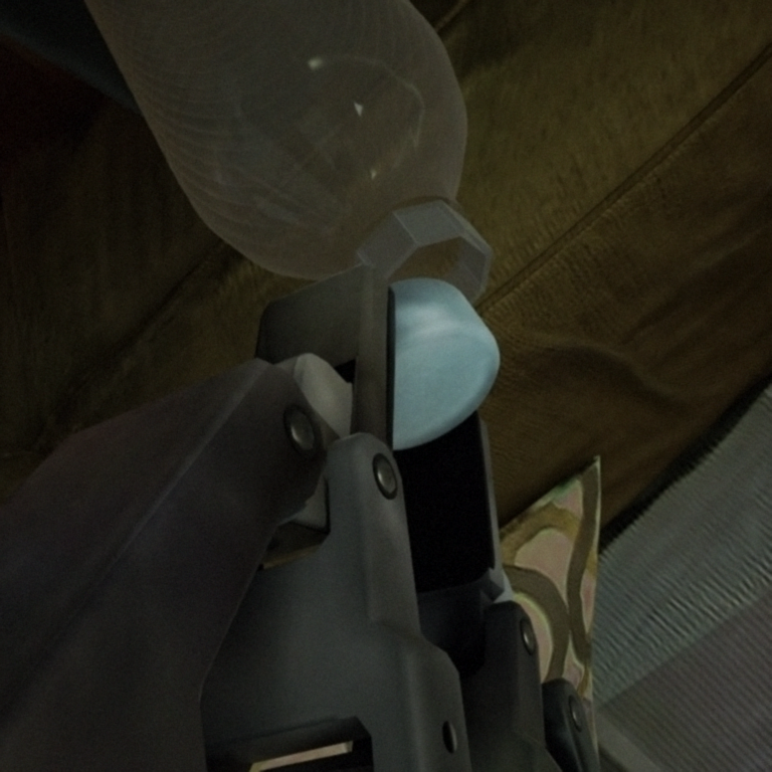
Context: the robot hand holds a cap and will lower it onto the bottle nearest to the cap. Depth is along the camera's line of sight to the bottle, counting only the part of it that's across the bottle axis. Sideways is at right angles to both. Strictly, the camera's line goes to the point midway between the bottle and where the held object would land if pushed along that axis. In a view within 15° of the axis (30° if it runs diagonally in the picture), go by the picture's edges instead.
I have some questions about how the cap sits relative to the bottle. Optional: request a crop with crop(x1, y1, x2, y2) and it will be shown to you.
crop(160, 120, 570, 530)
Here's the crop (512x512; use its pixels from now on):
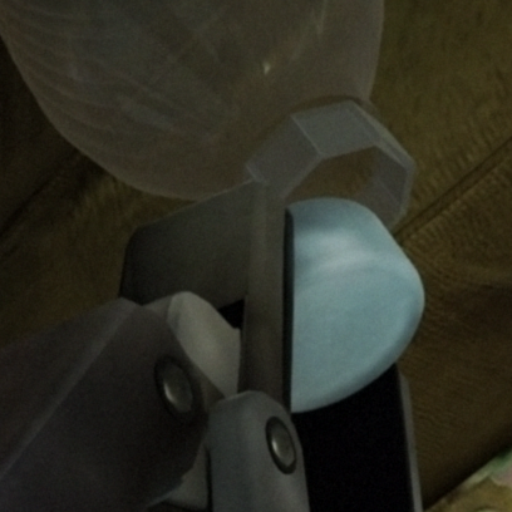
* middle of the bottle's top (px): (342, 209)
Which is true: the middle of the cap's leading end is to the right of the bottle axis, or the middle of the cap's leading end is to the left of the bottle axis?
left
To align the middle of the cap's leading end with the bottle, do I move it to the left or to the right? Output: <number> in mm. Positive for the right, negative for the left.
11.6
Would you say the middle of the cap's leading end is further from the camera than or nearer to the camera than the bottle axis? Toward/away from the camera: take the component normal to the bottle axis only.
further
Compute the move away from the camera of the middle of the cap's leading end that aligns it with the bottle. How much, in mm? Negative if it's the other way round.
-1.6
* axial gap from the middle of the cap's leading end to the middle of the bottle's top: 4.1 mm
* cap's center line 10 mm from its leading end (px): (322, 328)
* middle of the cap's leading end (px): (291, 280)
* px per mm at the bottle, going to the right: 7.1
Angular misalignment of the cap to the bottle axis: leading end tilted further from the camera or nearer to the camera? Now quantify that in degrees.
further, 0.5 degrees
